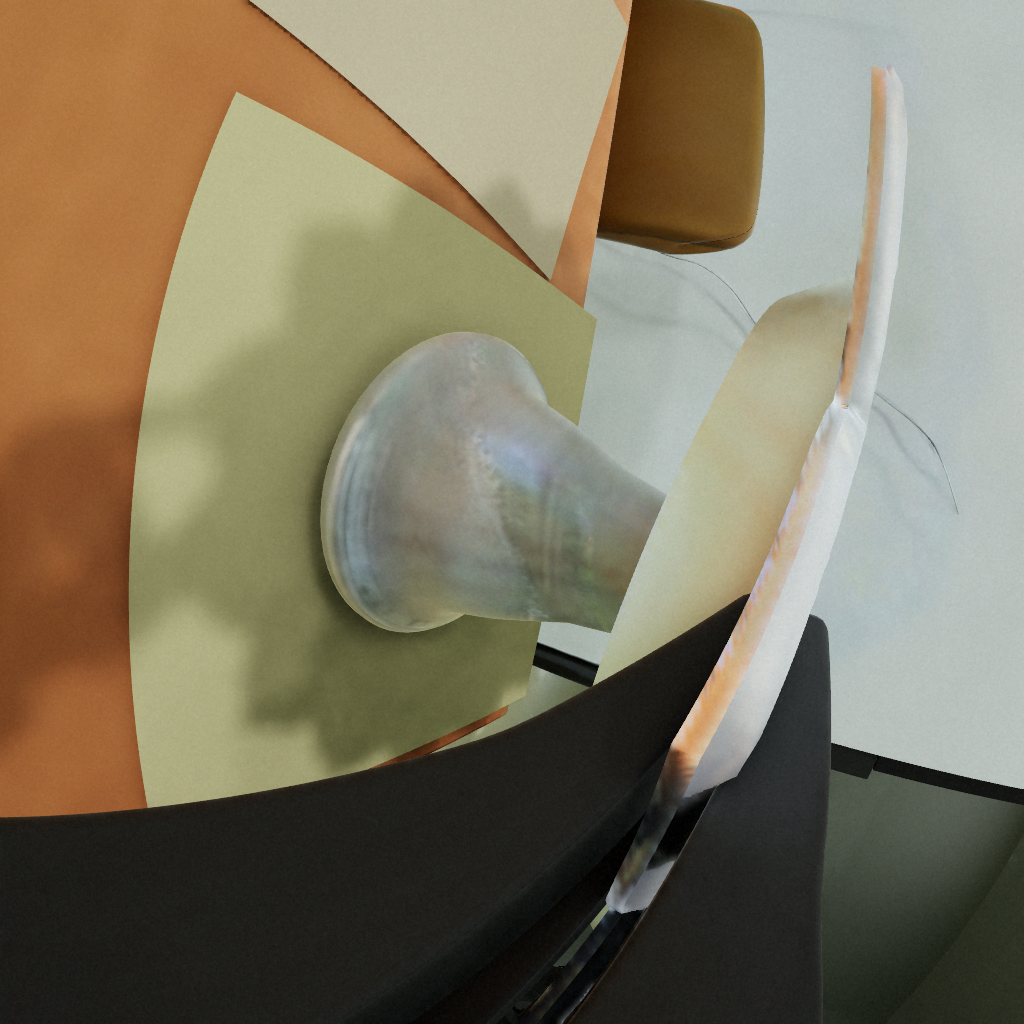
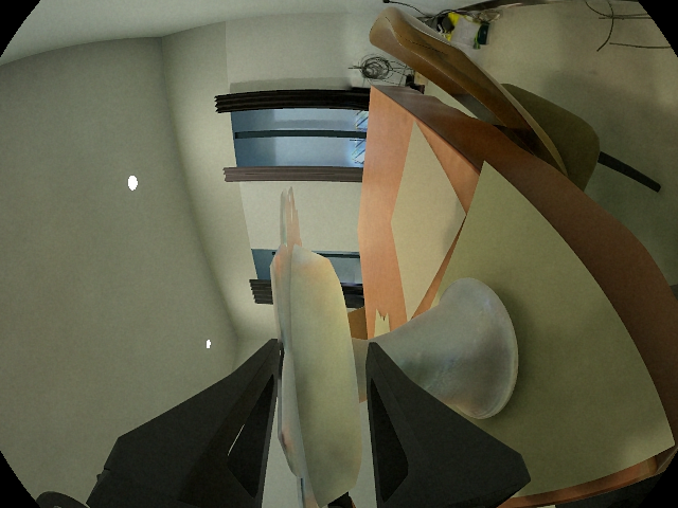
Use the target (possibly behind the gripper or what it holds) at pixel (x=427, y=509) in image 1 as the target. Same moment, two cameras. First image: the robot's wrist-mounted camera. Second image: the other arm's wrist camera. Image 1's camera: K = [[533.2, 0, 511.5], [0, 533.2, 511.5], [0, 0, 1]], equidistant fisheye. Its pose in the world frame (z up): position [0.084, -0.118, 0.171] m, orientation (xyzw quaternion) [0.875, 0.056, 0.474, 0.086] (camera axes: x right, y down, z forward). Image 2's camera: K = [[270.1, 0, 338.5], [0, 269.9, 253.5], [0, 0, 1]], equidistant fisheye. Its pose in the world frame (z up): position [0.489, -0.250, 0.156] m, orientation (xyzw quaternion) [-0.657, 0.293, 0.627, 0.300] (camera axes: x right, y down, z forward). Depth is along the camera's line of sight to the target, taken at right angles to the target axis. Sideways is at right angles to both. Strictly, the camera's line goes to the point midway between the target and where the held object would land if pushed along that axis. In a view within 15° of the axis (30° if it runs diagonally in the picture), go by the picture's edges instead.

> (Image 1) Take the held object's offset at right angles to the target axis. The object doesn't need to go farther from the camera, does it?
Yes, it does.
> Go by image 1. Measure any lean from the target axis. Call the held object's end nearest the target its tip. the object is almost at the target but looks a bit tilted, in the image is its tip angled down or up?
its tip is angled up.
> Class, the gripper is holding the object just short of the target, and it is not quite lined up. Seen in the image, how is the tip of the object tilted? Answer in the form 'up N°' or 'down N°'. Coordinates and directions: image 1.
up 6.9°
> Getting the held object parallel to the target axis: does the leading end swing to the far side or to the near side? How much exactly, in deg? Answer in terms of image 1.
near side, 0.7°
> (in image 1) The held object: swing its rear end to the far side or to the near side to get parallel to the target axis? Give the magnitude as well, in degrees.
far side, 0.7°
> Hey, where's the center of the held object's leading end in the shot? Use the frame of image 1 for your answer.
(449, 486)
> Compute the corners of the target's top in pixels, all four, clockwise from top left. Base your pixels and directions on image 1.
(236, 89), (598, 319), (526, 696), (155, 848)
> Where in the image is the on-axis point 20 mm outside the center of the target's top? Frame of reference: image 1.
(459, 518)
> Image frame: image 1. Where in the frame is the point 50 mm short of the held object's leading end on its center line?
(537, 522)
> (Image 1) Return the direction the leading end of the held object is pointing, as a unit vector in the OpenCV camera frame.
[-0.78, -0.32, 0.54]
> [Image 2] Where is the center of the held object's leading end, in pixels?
(471, 348)
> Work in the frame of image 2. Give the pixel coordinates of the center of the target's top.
(486, 358)
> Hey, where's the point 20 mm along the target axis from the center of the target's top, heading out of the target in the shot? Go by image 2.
(469, 360)
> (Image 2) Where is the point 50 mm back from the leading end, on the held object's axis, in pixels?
(426, 359)
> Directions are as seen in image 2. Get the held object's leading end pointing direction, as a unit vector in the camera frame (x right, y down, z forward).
[0.99, -0.07, 0.11]
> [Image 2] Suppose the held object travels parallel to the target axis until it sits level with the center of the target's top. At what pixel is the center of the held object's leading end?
(482, 347)
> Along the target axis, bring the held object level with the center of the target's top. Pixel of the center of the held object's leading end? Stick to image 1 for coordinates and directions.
(430, 482)
